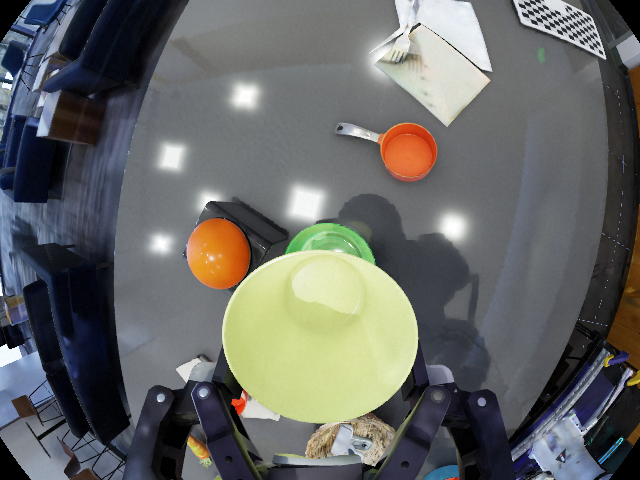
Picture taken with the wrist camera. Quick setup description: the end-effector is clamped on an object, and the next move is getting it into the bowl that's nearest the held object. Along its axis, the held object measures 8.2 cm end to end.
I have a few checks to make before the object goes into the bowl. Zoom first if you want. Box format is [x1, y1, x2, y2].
[220, 120, 460, 360]
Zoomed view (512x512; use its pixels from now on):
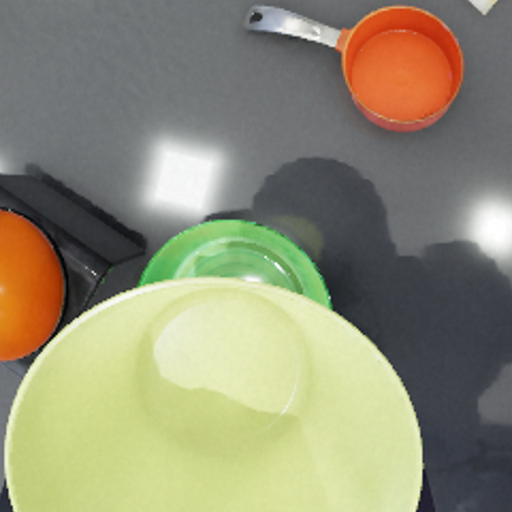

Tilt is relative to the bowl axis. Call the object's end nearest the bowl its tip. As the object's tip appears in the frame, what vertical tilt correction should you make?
Tip tilted up

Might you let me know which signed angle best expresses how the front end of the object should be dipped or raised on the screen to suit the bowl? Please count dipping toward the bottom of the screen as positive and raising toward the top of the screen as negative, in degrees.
-2°

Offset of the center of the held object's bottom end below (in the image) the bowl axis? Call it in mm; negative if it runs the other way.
-15

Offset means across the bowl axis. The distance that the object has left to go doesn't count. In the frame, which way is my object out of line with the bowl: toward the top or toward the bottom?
top

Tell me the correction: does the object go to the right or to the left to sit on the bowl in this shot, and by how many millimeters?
To the left, 17 millimeters

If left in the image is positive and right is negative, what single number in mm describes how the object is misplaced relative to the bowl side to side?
-17 mm

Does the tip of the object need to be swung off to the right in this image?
Yes.

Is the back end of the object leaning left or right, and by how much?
Right, 7°

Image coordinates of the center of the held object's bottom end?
(222, 372)

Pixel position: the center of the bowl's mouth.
(231, 321)

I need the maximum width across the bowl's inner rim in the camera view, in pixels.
196

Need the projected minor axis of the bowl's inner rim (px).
187

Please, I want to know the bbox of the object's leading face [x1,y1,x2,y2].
[141, 290, 305, 447]

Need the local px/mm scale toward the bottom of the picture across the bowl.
1.7

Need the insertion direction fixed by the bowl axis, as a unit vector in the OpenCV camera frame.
[0.16, -0.09, 0.98]

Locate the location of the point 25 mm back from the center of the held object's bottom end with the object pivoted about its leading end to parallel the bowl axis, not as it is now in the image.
(209, 398)
